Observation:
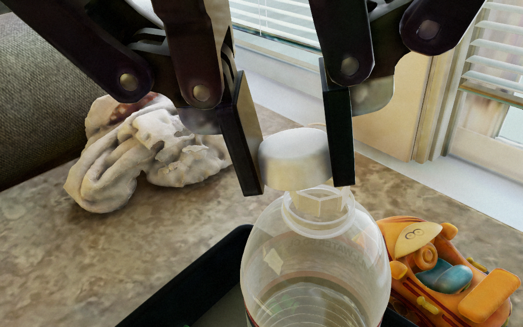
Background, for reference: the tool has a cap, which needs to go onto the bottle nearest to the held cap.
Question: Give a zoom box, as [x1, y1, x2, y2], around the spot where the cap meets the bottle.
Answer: [180, 90, 370, 280]
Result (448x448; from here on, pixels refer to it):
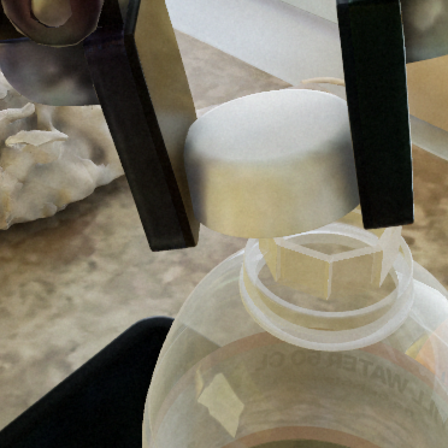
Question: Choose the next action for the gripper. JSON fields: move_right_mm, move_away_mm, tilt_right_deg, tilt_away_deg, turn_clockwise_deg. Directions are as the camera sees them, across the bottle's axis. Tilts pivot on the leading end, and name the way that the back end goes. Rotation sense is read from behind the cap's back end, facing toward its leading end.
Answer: {"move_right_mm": 7.7, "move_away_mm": 2.1, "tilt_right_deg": 10, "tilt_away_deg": -9, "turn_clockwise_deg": 0}
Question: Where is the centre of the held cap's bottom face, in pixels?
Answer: (279, 189)
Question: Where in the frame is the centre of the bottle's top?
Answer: (330, 213)
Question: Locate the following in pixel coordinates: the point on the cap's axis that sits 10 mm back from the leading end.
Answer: (269, 129)
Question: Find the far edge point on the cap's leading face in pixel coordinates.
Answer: (285, 148)
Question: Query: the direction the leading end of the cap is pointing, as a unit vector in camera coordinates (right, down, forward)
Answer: [0.19, 0.87, 0.45]
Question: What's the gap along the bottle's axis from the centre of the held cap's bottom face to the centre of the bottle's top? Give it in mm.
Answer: 5.9 mm
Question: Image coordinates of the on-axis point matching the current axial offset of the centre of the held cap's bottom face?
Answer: (332, 183)
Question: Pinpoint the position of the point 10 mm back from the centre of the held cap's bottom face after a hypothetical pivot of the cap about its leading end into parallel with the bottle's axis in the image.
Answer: (280, 134)
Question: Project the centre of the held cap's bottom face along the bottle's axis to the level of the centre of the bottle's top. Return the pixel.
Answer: (278, 220)
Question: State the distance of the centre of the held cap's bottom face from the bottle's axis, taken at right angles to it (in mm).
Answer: 8.0
